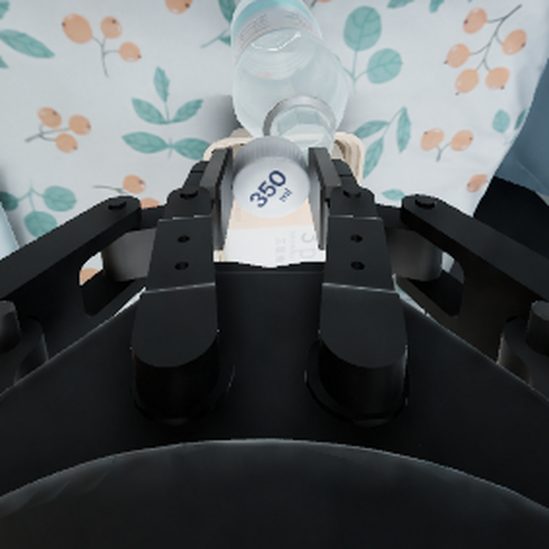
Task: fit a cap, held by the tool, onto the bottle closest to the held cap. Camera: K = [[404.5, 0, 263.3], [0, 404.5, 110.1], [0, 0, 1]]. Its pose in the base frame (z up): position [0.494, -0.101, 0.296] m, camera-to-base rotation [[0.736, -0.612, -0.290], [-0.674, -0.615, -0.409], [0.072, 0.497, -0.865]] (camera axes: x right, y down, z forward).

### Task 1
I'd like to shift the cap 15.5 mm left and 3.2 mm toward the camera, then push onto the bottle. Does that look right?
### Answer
No. That move goes the wrong way. Move the cap 15.5 mm right and 3.2 mm toward the camera. Then slide it straight on.
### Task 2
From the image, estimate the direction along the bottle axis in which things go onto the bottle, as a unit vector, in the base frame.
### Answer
[0.00, 0.00, -1.00]
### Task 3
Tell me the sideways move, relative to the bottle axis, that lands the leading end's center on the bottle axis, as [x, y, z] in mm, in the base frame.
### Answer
[14.9, -5.4, 0.0]
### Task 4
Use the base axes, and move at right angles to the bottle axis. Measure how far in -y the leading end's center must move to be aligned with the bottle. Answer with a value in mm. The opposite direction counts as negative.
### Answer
+5.4
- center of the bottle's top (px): (305, 148)
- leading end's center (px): (269, 166)
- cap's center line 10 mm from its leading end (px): (270, 182)
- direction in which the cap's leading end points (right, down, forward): [-0.04, -0.48, 0.88]
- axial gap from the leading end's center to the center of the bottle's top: 3.0 mm
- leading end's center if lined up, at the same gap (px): (306, 152)
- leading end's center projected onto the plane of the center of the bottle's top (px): (268, 162)
